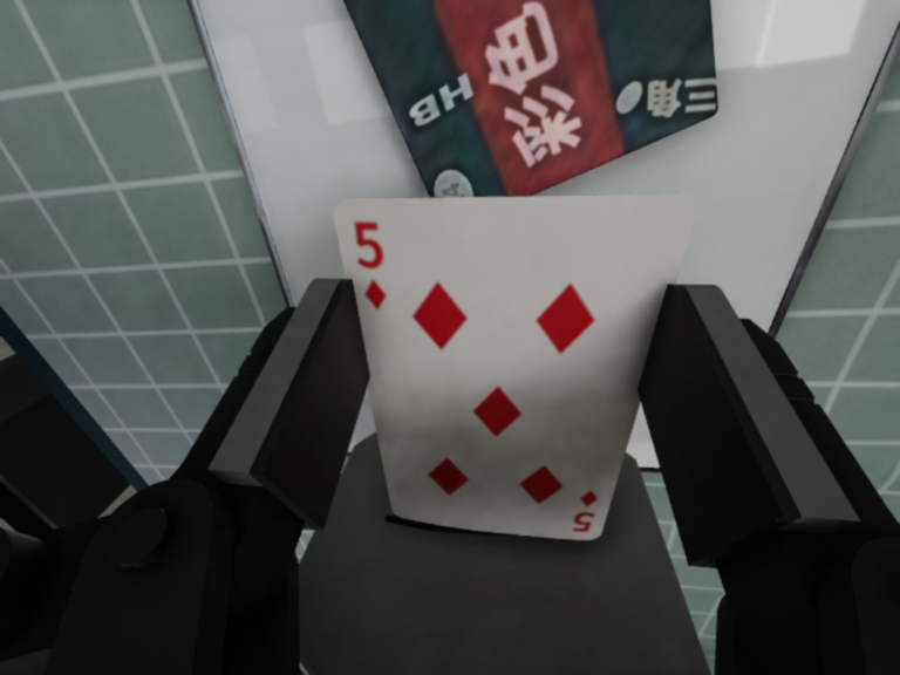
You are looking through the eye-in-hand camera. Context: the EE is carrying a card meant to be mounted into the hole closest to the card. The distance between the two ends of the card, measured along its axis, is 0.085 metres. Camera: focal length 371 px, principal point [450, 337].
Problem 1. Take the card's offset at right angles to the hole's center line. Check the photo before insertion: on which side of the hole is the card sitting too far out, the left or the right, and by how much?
The right, 3.2 mm

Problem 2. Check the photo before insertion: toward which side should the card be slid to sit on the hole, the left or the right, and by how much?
The left, 3.2 mm

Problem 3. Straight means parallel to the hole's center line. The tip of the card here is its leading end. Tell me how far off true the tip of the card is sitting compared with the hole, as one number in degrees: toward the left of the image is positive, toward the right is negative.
3°

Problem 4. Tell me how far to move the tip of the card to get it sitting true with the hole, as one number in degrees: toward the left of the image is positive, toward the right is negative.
-3°

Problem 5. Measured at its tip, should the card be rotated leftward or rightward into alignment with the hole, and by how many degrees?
Rightward, 3°

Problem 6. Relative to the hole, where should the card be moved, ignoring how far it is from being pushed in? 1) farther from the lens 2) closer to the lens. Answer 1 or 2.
1
